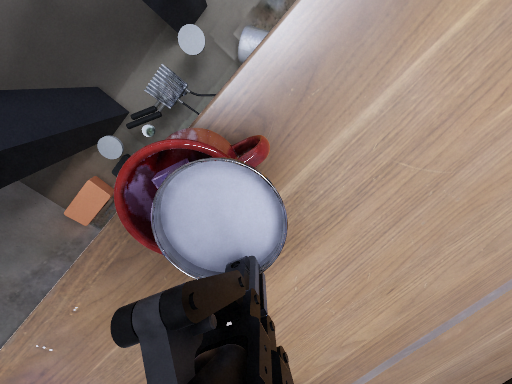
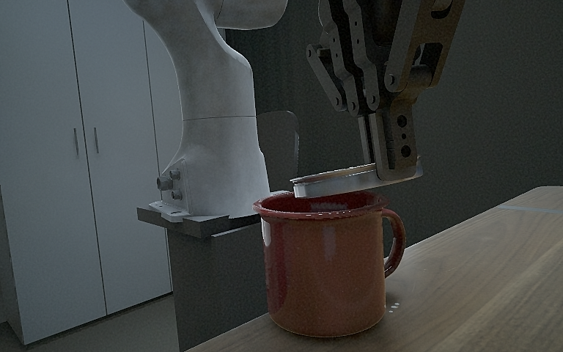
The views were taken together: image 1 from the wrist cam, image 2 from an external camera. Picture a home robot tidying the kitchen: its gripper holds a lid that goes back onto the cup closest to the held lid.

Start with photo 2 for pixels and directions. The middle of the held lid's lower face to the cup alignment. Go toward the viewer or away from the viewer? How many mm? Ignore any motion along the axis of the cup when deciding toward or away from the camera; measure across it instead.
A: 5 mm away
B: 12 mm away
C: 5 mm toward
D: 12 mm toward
A

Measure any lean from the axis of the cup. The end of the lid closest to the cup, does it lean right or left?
It leans right.

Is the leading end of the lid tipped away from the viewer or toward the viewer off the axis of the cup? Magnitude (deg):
6° toward

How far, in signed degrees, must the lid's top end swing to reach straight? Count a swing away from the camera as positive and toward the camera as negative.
-6°

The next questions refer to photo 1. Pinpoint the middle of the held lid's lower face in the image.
(222, 218)

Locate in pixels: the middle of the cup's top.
(184, 206)

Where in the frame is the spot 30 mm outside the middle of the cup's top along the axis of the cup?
(176, 229)

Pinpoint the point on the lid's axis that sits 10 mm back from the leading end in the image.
(219, 224)

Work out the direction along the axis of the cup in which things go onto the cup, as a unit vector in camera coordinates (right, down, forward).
[-0.09, -0.40, 0.91]

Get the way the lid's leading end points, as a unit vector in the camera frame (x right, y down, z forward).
[0.04, -0.30, 0.95]

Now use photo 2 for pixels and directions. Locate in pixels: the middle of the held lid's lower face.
(357, 186)

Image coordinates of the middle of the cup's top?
(319, 198)

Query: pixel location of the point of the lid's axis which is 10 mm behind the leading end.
(354, 171)

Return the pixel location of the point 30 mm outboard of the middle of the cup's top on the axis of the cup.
(316, 155)

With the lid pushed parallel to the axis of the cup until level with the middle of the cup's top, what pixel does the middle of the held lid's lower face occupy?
(358, 198)

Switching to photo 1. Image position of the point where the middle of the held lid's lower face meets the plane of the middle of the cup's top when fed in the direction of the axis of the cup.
(222, 212)
